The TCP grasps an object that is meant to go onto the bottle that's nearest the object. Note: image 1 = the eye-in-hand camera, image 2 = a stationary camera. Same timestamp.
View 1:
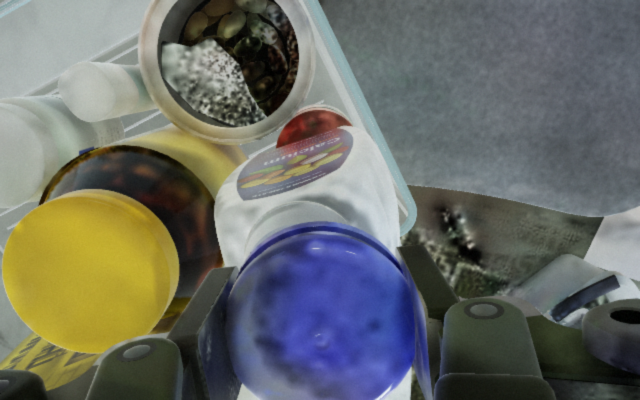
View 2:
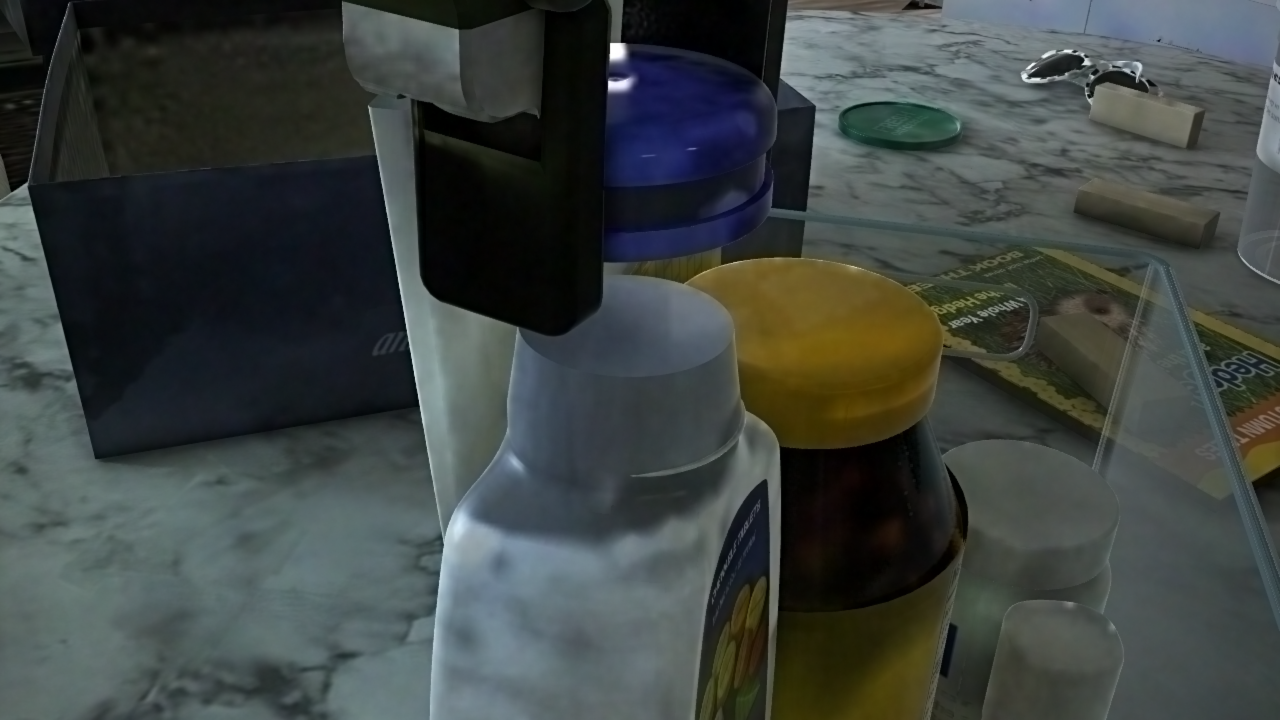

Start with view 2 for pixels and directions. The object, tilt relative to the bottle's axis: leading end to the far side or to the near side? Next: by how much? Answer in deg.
1° to the near side

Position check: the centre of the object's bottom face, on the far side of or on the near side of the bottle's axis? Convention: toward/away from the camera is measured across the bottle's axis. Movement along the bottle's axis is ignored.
near side

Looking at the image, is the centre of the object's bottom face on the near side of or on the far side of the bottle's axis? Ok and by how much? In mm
5.2 mm to the near side

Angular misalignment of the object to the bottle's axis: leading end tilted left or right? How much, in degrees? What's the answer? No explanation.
1° right
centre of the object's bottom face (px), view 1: (321,306)
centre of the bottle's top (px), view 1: (301,278)
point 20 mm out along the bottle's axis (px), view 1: (298,312)
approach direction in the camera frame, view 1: [0.00, -0.23, 0.97]
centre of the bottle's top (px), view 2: (626,320)
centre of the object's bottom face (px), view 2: (614,197)
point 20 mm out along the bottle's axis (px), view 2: (628,187)
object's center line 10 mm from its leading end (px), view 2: (614,121)
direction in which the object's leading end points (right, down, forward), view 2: [-0.01, 0.87, 0.49]
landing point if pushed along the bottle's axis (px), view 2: (612,338)
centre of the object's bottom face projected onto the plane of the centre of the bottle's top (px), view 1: (320,272)
